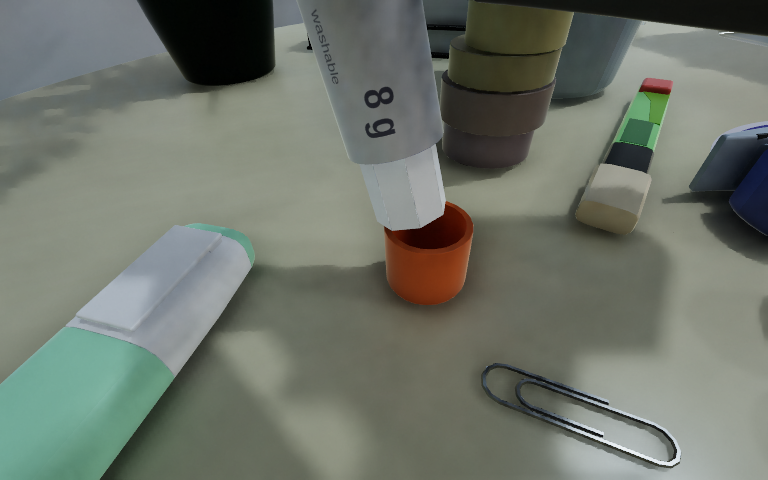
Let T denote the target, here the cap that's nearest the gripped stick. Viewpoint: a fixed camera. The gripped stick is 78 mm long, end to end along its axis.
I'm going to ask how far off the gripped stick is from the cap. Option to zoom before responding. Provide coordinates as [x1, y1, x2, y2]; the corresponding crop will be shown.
[190, 0, 590, 400]
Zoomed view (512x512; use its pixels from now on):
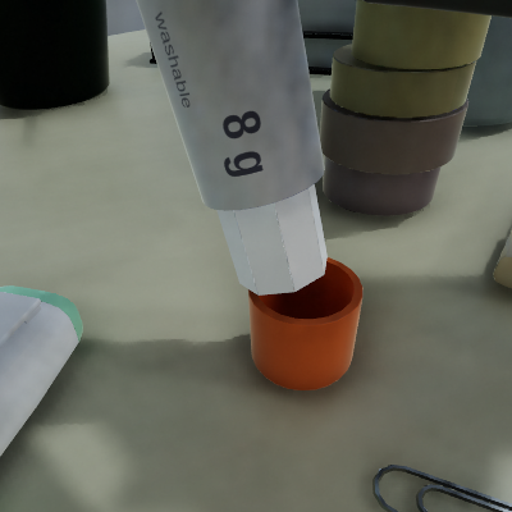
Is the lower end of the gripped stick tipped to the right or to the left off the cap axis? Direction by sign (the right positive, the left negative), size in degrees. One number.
+13
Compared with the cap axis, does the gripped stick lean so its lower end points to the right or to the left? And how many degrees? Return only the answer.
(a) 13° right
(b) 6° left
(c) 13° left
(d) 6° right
a
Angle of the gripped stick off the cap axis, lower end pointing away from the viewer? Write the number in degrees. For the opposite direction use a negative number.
-6
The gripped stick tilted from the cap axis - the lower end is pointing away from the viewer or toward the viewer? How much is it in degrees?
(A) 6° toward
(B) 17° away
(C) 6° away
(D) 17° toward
A
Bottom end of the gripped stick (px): (283, 269)
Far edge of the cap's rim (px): (305, 257)
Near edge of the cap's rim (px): (304, 319)
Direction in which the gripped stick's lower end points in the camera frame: [0.25, 0.80, 0.54]
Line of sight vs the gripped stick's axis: 61°
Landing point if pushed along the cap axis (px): (283, 284)
